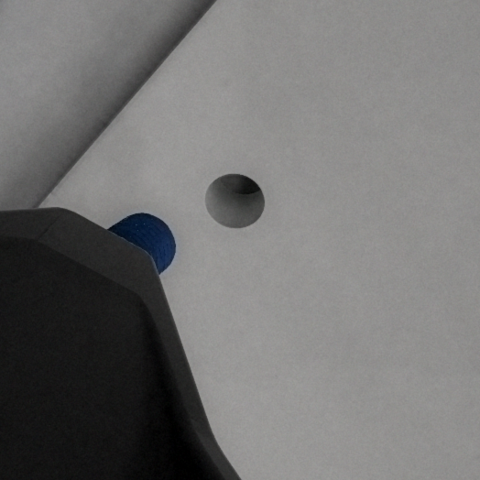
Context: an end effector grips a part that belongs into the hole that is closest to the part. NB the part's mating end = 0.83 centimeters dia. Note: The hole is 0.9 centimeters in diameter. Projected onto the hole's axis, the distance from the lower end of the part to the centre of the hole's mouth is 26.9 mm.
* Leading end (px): (145, 243)
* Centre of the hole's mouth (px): (234, 201)
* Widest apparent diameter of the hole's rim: 59 px
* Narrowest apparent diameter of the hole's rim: 53 px
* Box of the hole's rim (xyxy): [205, 174, 263, 228]
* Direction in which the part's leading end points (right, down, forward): [0.44, -0.22, 0.87]
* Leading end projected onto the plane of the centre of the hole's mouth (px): (182, 169)

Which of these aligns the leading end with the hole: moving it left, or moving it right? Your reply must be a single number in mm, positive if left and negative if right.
-9.3

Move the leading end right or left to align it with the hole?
Right

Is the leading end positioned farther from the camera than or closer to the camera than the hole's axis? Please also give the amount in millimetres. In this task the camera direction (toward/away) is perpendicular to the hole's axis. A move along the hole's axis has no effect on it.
1.8 mm closer

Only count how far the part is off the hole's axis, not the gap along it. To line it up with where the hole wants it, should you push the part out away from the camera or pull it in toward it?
Push out

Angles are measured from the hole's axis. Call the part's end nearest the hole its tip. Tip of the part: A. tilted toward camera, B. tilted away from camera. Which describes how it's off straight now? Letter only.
B

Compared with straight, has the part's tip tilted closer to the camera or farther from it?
Farther from the camera.

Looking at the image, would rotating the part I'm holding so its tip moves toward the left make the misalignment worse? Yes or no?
No

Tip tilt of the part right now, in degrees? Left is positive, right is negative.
-12°
